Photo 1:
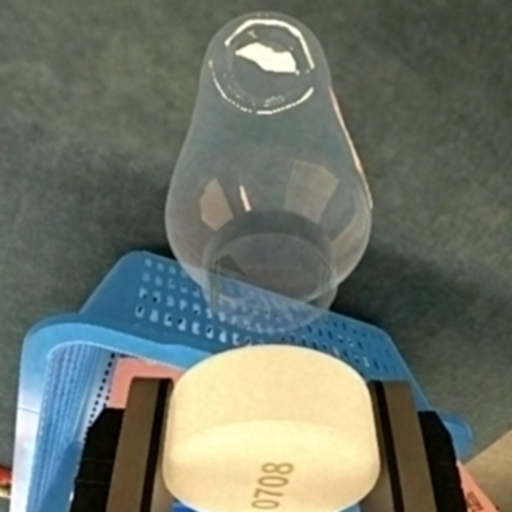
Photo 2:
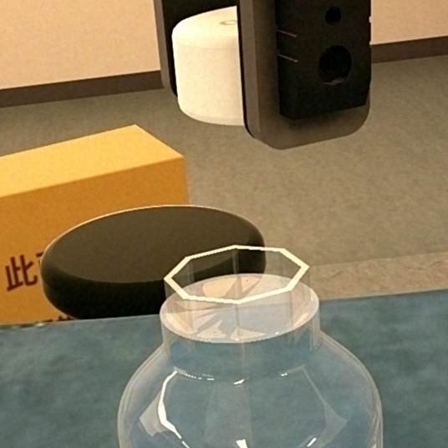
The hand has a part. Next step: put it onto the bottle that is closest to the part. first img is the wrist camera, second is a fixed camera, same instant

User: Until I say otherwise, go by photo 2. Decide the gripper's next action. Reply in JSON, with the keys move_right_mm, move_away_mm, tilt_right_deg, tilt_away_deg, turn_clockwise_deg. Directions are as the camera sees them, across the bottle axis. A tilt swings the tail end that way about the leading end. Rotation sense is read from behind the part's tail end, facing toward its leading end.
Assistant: {"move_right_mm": -9.3, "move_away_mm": -4.8, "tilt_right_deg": 0, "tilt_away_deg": 1, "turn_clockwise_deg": 0}
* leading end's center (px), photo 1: [270, 405]
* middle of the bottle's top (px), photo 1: [269, 309]
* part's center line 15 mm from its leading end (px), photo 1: [271, 479]
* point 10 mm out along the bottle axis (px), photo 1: [270, 341]
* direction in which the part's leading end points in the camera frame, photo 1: [0.03, -0.72, 0.69]
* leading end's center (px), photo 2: [269, 101]
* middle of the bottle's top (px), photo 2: [235, 272]
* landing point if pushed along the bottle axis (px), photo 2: [279, 260]
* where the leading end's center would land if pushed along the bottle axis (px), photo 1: [269, 276]
